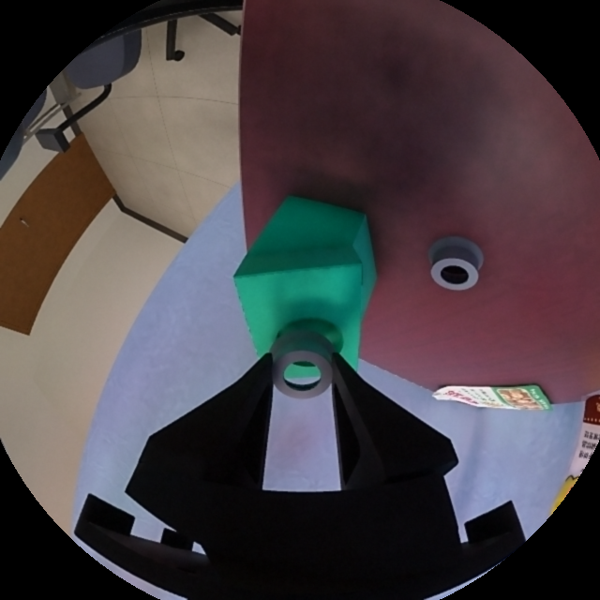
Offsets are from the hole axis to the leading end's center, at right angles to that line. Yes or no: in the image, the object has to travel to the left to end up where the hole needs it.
No

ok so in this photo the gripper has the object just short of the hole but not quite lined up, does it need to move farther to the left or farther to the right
farther to the right

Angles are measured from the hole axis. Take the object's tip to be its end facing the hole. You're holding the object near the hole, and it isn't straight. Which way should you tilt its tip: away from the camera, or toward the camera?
toward

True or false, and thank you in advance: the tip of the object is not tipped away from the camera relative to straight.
False

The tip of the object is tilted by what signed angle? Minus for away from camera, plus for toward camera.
-15°

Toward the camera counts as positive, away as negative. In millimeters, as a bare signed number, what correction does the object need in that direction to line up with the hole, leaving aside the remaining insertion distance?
4.6

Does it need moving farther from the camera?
No.
